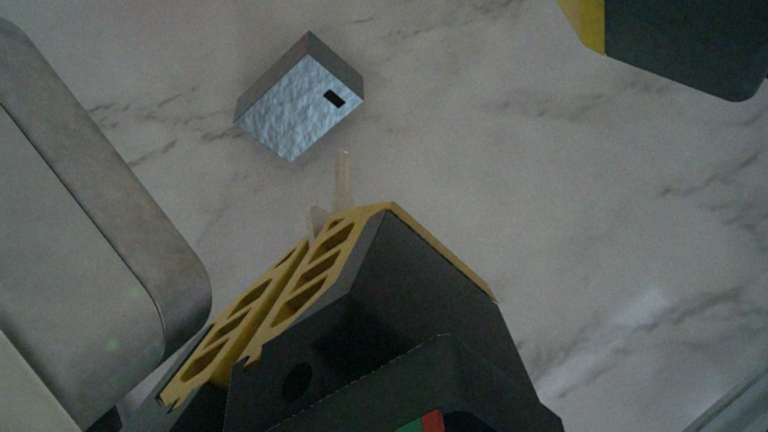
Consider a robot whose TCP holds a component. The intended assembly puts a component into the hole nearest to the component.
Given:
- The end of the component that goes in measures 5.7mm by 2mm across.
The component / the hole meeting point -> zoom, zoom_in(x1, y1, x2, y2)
zoom_in(240, 40, 470, 270)
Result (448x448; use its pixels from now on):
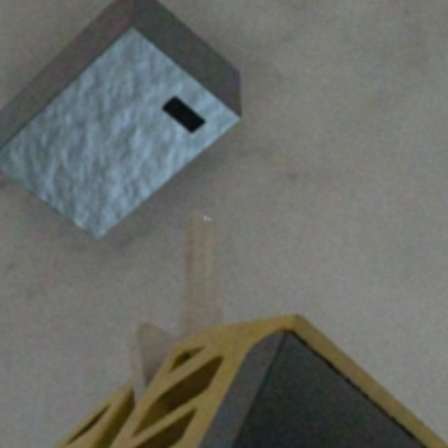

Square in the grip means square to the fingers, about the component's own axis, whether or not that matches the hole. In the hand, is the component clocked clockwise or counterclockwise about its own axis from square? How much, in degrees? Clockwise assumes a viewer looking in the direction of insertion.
counterclockwise, 5°

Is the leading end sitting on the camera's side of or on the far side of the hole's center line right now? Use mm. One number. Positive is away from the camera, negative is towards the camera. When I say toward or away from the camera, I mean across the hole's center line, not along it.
-3

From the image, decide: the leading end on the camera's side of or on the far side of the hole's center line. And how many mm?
camera's side, 3 mm

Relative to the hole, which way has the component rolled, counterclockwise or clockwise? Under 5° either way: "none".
none

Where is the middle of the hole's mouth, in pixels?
[183, 114]

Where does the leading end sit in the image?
[201, 216]

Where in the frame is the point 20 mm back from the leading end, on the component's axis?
[202, 306]

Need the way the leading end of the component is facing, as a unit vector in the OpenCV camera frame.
[-0.06, -0.68, 0.74]

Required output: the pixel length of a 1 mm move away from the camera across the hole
5.2

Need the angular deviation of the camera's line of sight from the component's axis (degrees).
37°

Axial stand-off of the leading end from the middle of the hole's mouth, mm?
30 mm

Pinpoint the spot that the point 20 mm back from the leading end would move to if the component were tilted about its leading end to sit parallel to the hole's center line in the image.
[200, 308]

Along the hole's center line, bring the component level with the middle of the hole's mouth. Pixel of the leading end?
[201, 102]
